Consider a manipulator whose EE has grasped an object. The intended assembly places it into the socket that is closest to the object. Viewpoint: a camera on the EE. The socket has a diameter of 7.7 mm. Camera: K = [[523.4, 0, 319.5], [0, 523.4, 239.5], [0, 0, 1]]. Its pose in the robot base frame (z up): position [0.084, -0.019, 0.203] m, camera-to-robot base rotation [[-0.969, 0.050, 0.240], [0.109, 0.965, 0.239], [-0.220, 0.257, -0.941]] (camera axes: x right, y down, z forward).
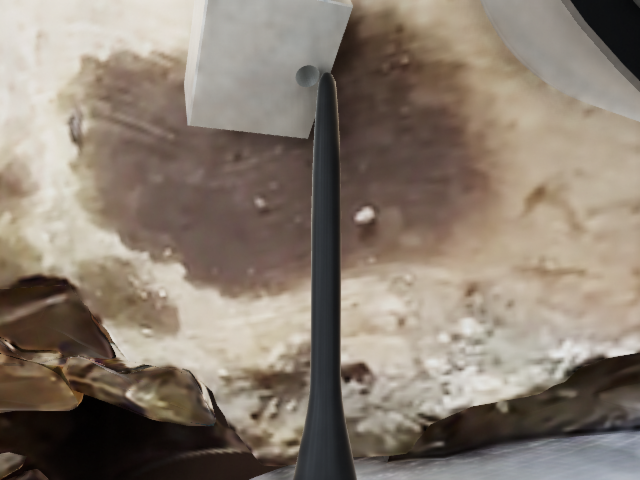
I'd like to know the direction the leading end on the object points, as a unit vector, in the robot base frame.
[0.06, -0.72, -0.69]
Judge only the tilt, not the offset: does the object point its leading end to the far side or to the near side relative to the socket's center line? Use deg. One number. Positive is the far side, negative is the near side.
-7
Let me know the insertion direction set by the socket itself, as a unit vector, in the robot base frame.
[0.32, -0.59, -0.74]
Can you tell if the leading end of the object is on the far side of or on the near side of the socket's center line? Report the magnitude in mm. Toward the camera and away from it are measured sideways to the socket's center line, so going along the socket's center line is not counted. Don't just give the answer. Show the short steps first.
Leading end at (327, 76), socket at (307, 76)
Gap along the axis ≈ 0.9 mm
Pushed straight in, it lands at (326, 75)
Its miss has a component of 6.0 px to the far side
Scale that way ≈ 2.73 px/mm
Offset = 6.0 / 2.73 = 2.2 mm
Answer: Far side, 2.2 mm
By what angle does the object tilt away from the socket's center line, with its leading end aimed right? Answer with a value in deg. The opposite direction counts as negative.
15
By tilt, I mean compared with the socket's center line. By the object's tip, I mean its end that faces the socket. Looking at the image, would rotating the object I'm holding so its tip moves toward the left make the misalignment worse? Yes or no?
No
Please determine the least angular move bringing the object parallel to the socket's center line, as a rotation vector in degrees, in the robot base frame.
[7, -10, 11]
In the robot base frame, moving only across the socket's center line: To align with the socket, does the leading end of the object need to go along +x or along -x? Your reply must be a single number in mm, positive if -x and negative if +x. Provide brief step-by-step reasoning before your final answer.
Move right ≈ -5.7 mm, along [-0.94, -0.27, -0.20]
Move to the far side ≈ -2.2 mm, along [-0.08, 0.76, -0.64]
x: -5.7 × -0.94 + -2.2 × -0.08 = 5.5 mm
Answer: -5.5
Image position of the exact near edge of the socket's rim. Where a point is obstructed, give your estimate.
(303, 66)
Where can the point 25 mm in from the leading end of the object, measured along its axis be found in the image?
(326, 137)
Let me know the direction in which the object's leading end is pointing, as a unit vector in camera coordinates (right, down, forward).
[0.01, -0.87, 0.49]
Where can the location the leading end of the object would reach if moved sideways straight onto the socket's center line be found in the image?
(308, 77)
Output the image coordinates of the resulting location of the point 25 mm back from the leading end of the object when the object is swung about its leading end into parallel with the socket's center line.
(346, 124)
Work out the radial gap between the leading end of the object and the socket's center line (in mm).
6.1 mm
